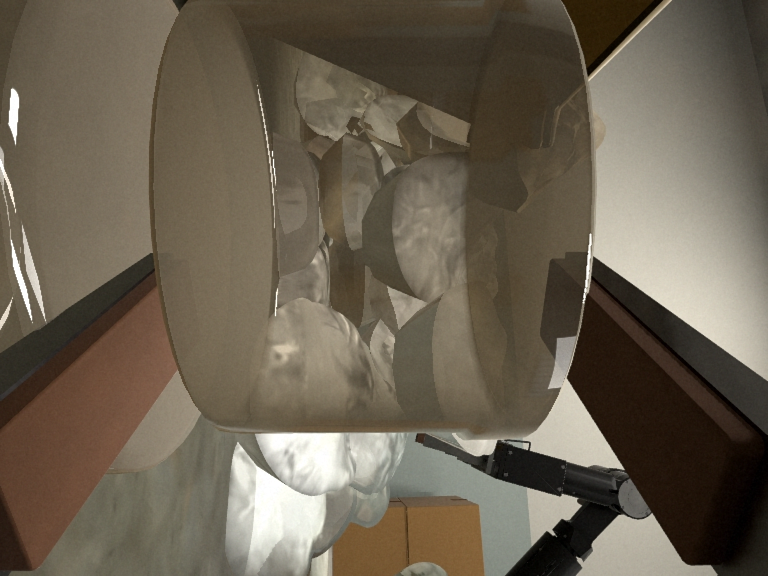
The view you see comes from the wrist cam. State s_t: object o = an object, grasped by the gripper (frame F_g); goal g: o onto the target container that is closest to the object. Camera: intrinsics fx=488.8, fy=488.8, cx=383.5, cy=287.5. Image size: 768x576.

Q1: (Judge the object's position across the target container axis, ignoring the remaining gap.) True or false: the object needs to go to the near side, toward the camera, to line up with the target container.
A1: True

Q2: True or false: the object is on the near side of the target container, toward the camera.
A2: False

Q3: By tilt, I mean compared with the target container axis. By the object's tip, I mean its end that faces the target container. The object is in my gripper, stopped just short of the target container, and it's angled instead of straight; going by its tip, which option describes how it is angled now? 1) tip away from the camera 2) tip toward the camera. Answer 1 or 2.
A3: 1
